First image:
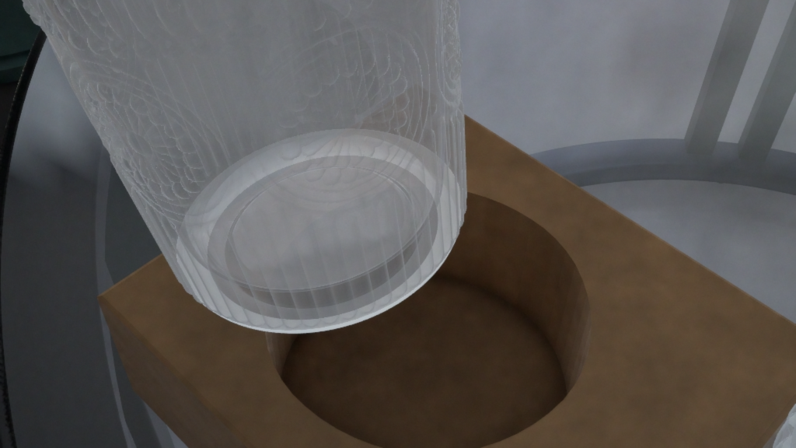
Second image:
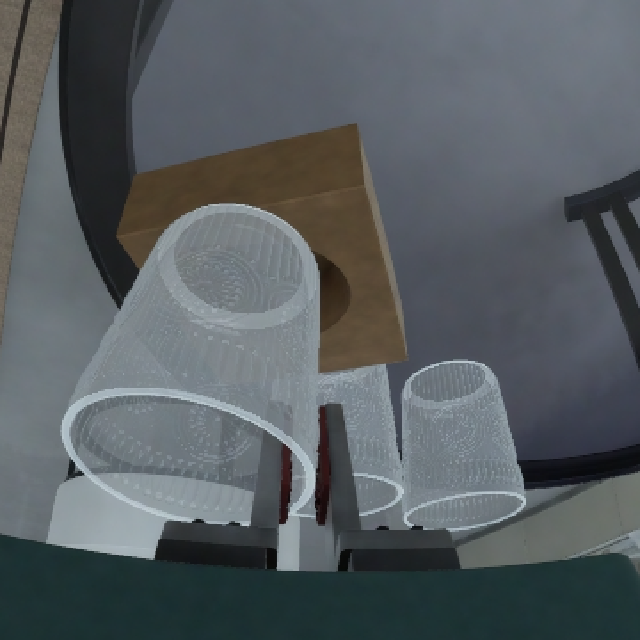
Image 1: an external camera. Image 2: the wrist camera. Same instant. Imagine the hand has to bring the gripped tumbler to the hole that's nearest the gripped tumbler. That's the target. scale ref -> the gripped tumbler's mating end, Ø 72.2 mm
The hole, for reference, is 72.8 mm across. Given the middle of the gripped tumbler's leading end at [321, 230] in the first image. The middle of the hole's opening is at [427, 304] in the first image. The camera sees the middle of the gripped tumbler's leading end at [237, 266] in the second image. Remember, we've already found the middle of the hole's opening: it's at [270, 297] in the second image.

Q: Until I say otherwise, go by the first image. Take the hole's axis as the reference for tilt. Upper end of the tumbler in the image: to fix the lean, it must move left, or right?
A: right
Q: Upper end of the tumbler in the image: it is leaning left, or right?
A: left
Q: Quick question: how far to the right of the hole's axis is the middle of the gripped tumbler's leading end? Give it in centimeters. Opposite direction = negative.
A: -2.4
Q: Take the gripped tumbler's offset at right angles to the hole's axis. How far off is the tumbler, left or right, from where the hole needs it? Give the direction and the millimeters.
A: 24 mm left
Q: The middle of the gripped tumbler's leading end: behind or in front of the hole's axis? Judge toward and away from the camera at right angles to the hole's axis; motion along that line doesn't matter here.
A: behind
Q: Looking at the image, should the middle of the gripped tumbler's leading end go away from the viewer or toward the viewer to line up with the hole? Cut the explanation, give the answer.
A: toward
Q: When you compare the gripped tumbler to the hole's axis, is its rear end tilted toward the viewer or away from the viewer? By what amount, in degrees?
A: away, 6°
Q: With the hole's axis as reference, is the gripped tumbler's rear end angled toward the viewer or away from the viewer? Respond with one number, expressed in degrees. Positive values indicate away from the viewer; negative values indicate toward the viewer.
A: 6
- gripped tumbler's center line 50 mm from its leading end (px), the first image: [270, 46]
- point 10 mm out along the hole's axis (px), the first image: [429, 277]
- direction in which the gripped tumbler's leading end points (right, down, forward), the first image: [0.14, 0.72, 0.68]
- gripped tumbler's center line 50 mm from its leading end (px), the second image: [213, 357]
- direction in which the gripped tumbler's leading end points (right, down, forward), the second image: [0.13, -0.62, 0.78]
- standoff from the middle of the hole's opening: 0.5 cm
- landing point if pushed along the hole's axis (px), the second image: [238, 257]
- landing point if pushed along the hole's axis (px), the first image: [322, 244]
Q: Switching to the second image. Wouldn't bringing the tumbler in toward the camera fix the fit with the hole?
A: No
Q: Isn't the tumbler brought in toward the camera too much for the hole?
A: Yes
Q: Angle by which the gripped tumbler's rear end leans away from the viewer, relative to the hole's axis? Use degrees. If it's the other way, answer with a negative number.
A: -8
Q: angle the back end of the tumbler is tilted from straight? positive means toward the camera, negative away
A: +8°
